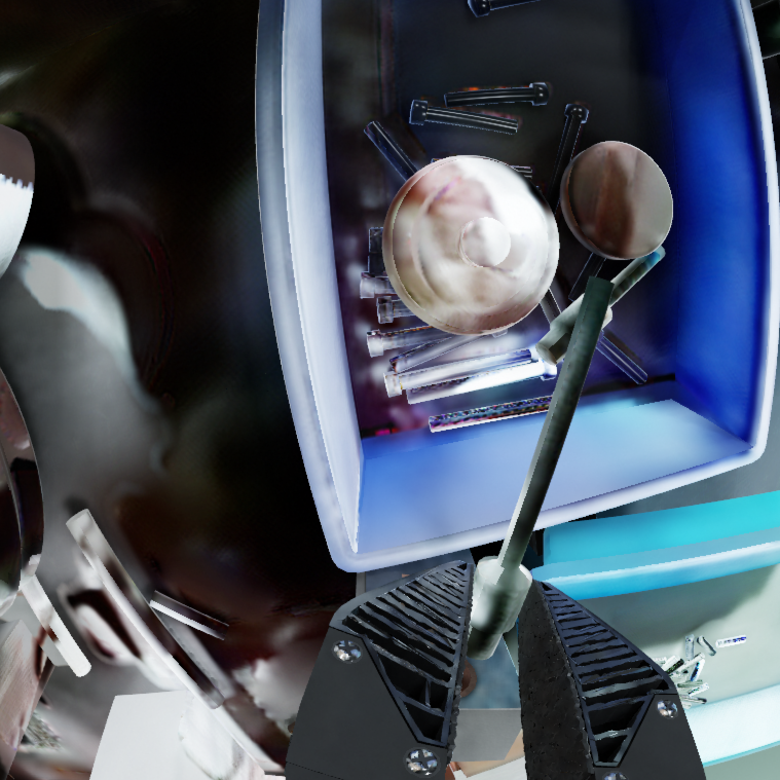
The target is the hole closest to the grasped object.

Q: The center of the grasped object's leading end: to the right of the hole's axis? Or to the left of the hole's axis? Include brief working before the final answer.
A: Leading end at (476,647), hole at (440,672)
Gap along the axis ≈ 8.0 mm
Pushed straight in, it lands at (469,664)
Its miss has a component of 25.4 px right
Scale that way ≈ 3.22 px/mm
Offset = 25.4 / 3.22 = 7.9 mm
So: right
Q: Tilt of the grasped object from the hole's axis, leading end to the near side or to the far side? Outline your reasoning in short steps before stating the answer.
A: If it were straight, the grasped object would be seen about 50° from end-on
It's seen about 48° from end-on
Its tail end leans 50 - 48 = 2° to the near side, so its leading end points to the far side
So: far side
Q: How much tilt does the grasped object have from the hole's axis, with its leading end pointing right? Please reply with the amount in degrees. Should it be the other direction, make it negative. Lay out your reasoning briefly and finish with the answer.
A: Leading end at (476,647)
50 mm back along its center line: (527,510)
If it were straight, that would be at (524,507)
The difference has a component of 3.0 px right
At about 3.82 px/mm, that's 3.0 / 3.82 = 0.8 mm
Its tail end leans asin(0.8 / 50) = 1° that way, so its leading end points left
So: -1
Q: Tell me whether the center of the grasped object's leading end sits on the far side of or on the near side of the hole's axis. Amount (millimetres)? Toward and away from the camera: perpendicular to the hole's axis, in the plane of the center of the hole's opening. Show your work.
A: Leading end at (476,647), hole at (440,672)
Gap along the axis ≈ 8.0 mm
Pushed straight in, it lands at (469,664)
Its miss has a component of 16.3 px to the far side
Scale that way ≈ 2.11 px/mm
Offset = 16.3 / 2.11 = 7.7 mm
So: far side, 7.7 mm
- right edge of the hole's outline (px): (470,682)
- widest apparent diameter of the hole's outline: 63 px
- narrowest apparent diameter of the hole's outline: 41 px
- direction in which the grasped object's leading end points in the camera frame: [-0.27, 0.93, 0.25]
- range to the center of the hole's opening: 14.5 cm
